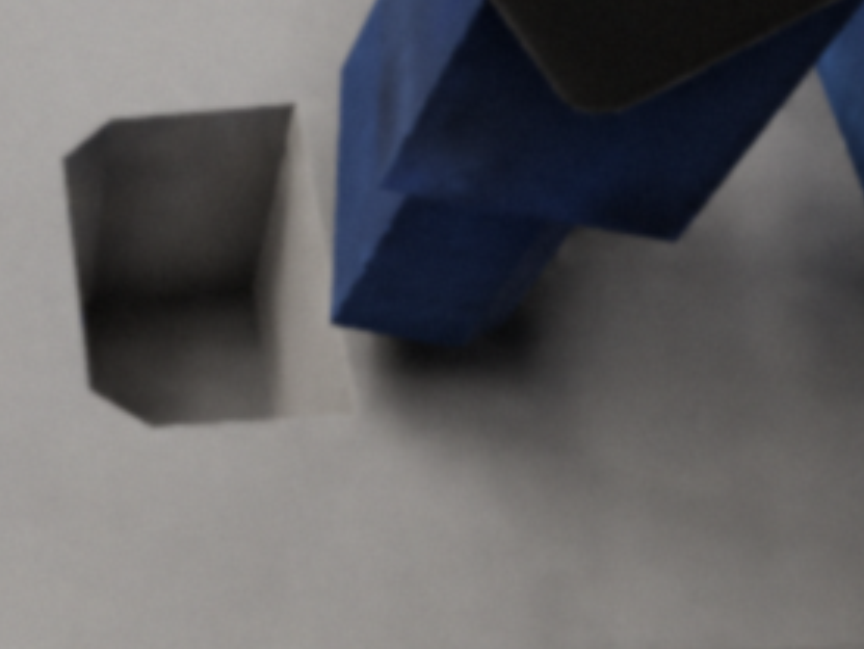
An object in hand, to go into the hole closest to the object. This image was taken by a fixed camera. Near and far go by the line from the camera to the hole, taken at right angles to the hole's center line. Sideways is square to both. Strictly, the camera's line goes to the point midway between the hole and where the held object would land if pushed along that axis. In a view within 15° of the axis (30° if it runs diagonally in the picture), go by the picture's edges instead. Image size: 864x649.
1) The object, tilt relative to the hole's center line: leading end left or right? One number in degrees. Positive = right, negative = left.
-11

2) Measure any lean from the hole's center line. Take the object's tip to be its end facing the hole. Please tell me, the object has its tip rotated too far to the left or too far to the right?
Too far to the left.

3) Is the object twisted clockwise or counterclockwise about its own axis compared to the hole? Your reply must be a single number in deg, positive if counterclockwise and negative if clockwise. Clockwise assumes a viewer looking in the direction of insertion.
-10

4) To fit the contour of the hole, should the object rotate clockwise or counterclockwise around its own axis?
counterclockwise

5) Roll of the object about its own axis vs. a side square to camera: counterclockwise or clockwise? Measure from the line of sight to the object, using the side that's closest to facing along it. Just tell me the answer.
counterclockwise
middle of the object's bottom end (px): (419,207)
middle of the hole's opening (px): (200,259)
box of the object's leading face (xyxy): [330, 71, 505, 345]
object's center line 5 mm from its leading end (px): (476,112)
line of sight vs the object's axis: 54 degrees
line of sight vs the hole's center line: 48 degrees
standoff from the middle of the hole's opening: 2 mm
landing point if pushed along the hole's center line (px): (405,248)
